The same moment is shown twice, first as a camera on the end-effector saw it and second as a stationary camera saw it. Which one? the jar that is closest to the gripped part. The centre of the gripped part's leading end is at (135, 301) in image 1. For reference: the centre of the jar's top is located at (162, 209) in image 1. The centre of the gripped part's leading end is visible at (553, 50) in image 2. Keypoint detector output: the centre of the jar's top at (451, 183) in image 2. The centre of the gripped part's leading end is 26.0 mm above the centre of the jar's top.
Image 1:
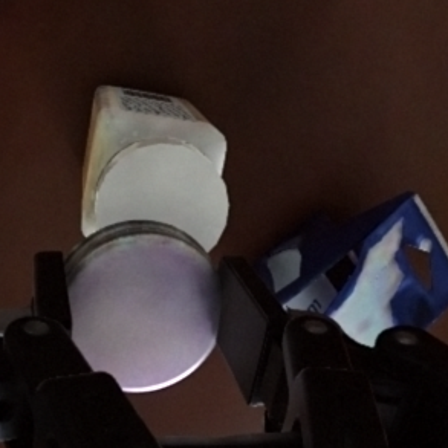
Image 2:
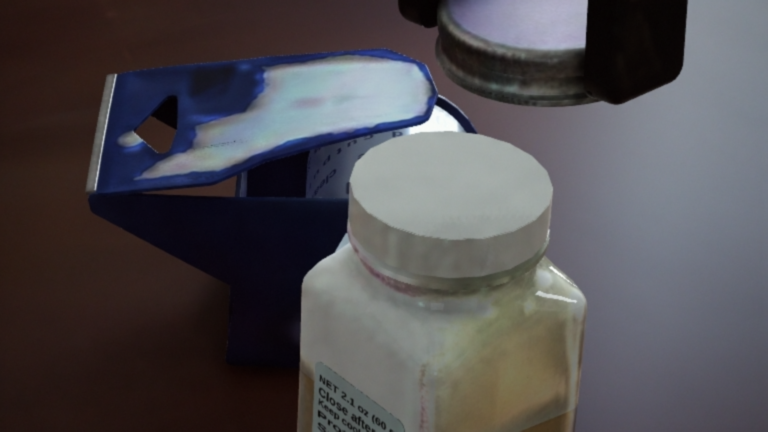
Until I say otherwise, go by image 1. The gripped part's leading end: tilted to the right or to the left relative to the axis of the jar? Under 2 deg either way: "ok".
Left

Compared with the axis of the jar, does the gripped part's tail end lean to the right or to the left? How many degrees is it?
Right, 6 deg
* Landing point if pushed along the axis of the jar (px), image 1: (129, 264)
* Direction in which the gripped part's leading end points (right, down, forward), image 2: [0.05, 0.85, 0.52]
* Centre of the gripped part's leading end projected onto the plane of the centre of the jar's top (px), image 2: (543, 168)
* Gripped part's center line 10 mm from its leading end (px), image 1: (141, 316)
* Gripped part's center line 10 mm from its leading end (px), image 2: (552, 3)

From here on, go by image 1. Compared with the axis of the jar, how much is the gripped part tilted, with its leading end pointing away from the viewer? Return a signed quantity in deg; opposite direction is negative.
+1
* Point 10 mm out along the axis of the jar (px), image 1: (166, 220)
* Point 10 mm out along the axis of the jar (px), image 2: (454, 138)

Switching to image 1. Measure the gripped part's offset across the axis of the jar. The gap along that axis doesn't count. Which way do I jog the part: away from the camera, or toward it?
toward

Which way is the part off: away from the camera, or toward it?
away

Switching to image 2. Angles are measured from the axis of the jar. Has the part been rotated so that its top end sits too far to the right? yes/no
no

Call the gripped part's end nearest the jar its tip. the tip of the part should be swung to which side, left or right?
left

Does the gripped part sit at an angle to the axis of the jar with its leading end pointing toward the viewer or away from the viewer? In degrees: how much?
Toward, 1 deg

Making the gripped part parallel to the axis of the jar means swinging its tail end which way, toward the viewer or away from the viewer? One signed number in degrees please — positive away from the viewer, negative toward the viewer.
-1
